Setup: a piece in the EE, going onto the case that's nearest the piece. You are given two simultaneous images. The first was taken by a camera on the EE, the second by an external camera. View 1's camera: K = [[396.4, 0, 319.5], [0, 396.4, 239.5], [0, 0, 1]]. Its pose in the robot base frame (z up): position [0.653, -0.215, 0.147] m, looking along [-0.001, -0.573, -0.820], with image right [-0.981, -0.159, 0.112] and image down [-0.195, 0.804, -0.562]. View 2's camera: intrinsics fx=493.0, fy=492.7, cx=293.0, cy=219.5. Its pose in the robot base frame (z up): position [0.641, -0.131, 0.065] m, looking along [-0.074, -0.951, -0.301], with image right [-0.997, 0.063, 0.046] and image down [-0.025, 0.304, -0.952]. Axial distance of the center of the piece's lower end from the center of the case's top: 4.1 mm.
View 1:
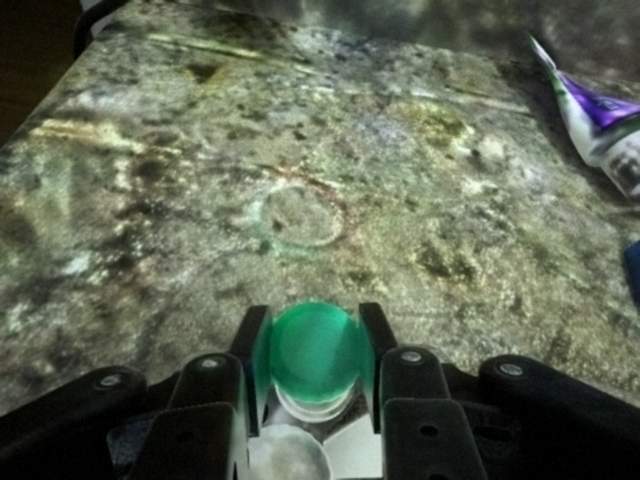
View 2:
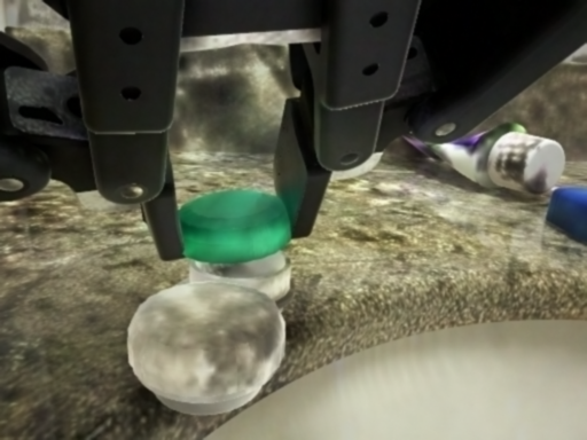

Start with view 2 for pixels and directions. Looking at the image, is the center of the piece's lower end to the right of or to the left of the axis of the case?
Left
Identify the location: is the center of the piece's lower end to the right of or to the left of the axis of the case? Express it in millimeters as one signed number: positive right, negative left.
-1.8
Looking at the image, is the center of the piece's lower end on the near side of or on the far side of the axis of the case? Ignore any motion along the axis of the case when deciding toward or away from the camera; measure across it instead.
Far side
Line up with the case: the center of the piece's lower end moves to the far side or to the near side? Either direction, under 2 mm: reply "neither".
Near side
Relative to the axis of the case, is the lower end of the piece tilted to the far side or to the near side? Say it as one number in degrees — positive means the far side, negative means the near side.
4
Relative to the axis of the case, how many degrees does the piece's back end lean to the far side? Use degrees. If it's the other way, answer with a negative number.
-4
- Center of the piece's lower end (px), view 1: (314, 353)
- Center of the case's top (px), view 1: (316, 374)
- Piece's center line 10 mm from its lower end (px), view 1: (314, 344)
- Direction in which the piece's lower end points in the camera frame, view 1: [-0.02, 0.51, 0.86]
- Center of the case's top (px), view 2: (240, 259)
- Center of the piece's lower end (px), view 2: (234, 238)
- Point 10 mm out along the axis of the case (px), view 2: (241, 223)
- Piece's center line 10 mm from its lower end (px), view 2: (231, 204)
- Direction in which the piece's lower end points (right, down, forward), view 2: [0.03, 0.92, 0.38]
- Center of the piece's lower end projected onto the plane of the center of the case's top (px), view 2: (234, 251)
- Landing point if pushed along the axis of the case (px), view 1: (313, 357)
